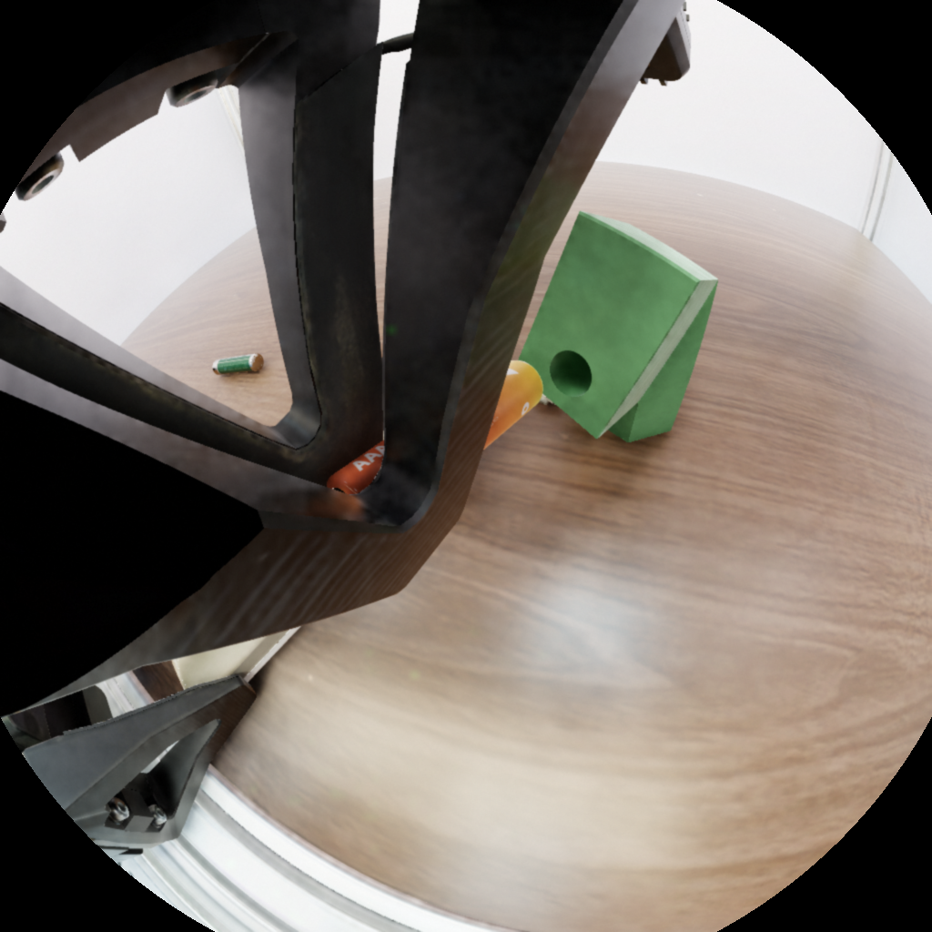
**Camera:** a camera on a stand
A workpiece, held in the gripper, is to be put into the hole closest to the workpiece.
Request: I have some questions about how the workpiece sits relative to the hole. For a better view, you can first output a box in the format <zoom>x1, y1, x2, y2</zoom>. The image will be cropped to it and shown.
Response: <zoom>460, 290, 640, 470</zoom>
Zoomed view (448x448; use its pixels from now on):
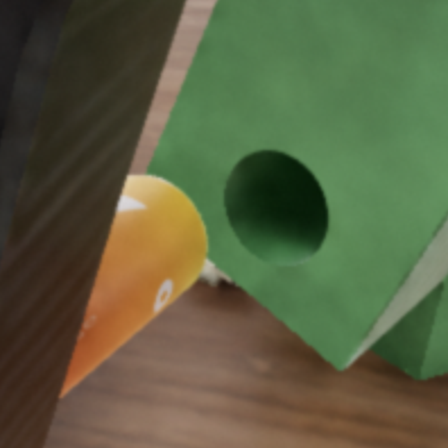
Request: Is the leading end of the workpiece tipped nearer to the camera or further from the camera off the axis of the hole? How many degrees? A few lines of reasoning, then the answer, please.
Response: Leading end at (153, 232)
10 mm back along its center line: (84, 282)
If it were straight, that would be at (71, 272)
The difference has a component of 6.5 px nearer to the camera
At about 9.47 px/mm, that's 6.5 / 9.47 = 0.7 mm
Its tail end leans asin(0.7 / 10) = 4° that way, so its leading end points further from the camera
Answer: 4° further
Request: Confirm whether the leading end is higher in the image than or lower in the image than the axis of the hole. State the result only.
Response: Higher
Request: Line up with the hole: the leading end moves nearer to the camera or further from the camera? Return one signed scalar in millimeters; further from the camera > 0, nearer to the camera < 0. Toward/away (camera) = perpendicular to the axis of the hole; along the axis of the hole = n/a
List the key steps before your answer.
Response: Leading end at (153, 232), hole at (275, 208)
Gap along the axis ≈ 14.9 mm
Pushed straight in, it lands at (249, 187)
Its miss has a component of 13.4 px further from the camera
Scale that way ≈ 8.9 px/mm
Offset = 13.4 / 8.9 = 1.5 mm
Answer: -1.5
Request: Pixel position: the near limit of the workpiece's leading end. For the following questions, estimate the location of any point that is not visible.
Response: (199, 208)
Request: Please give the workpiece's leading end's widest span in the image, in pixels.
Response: 128
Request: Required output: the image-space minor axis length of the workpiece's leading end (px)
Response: 100
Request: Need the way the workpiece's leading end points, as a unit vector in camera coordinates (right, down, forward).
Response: [0.60, -0.52, 0.61]
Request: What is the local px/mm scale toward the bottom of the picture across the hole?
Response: 11.1
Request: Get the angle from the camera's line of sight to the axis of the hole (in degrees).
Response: 34
